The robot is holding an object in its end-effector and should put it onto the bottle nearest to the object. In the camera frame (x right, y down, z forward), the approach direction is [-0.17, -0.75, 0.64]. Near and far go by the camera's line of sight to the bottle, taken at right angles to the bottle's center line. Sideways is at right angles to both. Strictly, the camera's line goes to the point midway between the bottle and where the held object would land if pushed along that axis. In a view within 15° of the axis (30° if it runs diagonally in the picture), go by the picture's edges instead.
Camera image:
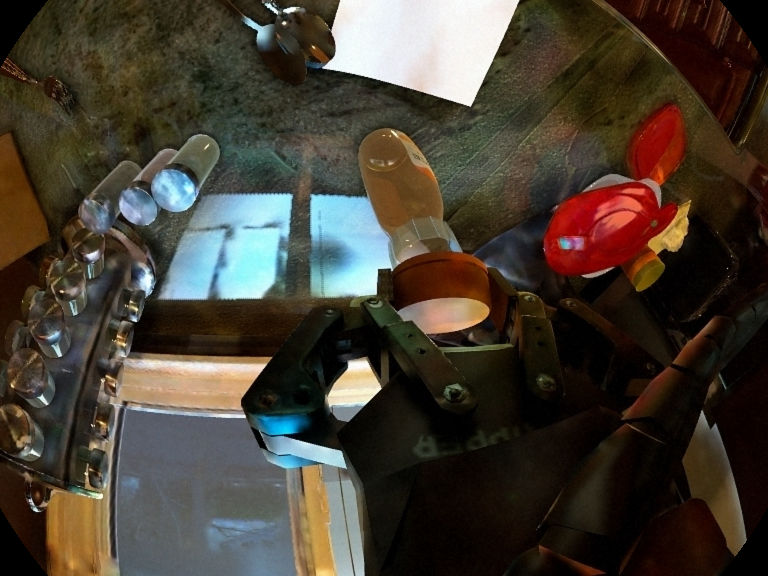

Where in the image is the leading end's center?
[438, 277]

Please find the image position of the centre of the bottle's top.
[428, 263]

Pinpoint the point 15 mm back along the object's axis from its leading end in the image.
[440, 302]

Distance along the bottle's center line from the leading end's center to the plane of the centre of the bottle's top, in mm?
29.9 mm

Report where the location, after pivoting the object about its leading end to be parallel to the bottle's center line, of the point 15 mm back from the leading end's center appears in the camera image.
[446, 298]

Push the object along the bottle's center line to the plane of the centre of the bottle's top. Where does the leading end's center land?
[424, 241]

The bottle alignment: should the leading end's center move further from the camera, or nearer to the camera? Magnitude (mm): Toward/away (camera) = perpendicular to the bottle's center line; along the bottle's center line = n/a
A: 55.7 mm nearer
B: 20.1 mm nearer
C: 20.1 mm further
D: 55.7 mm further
C

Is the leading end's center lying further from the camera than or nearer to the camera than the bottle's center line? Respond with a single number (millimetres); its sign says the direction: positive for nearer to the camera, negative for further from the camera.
20.1

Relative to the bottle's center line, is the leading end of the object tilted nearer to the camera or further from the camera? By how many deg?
9° nearer

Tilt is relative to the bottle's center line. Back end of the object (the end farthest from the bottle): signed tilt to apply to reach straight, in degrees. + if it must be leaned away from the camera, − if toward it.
-9°

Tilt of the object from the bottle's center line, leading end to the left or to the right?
Right

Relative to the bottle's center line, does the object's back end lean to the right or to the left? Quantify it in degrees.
13° left
